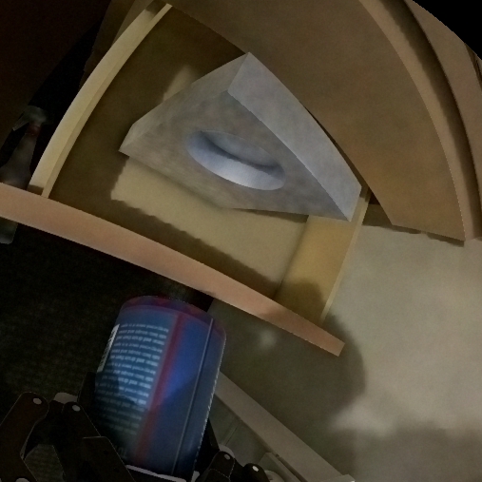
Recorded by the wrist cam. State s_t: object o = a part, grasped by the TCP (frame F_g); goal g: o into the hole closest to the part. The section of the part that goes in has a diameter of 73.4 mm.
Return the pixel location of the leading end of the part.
[172, 326]
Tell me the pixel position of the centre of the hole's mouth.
[234, 162]
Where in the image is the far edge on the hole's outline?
[227, 179]
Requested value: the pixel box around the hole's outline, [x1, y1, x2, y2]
[184, 130, 286, 189]
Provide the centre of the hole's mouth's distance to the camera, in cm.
20.9 cm
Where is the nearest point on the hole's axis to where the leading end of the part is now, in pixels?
[163, 322]
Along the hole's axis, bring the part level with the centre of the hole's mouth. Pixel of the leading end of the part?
[243, 166]
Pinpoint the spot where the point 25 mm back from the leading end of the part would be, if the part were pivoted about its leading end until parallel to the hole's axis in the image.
[158, 358]
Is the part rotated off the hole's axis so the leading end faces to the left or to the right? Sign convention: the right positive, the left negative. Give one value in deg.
-5
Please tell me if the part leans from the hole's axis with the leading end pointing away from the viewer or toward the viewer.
away
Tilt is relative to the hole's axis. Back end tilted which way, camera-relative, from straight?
Toward the camera.
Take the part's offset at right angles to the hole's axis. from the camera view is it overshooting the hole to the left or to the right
to the right
